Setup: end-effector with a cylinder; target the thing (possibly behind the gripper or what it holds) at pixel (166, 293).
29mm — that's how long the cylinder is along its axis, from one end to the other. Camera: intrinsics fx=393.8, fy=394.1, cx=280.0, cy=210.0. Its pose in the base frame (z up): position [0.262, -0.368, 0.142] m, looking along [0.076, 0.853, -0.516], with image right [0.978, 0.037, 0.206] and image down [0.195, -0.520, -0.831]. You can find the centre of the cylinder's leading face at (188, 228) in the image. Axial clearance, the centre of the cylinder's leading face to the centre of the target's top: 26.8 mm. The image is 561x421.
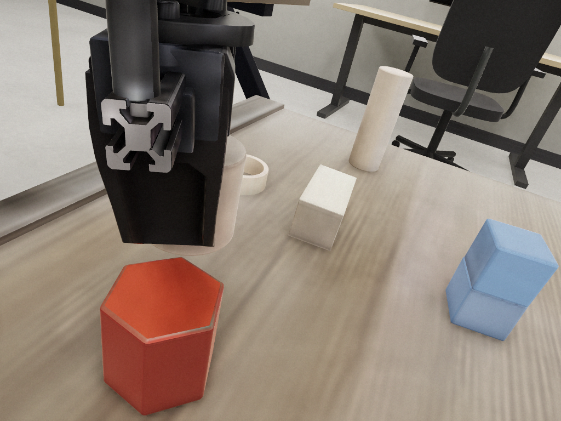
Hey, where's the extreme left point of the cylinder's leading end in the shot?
(141, 225)
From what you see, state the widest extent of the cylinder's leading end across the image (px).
93 px
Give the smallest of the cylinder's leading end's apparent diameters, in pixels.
53 px
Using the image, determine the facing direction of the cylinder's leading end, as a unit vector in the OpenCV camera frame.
[-0.19, 0.84, 0.51]
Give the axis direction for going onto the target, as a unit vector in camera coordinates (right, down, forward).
[-0.21, 0.83, 0.52]
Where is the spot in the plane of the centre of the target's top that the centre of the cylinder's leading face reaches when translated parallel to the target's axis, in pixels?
(182, 289)
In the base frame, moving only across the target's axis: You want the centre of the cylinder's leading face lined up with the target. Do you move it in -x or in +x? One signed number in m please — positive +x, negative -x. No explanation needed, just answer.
-0.0047
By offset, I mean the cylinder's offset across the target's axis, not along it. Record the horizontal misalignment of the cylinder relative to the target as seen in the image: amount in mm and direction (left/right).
5.2 mm right
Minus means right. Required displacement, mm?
5.2 mm
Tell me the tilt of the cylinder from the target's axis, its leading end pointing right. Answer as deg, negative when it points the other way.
0.7
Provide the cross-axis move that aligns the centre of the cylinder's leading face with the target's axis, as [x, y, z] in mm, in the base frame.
[-4.7, -3.0, 0.0]
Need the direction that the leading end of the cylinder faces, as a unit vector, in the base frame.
[0.01, 0.00, -1.00]
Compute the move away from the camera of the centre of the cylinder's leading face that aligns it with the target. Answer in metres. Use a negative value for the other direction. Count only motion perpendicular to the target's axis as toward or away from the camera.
-0.0020
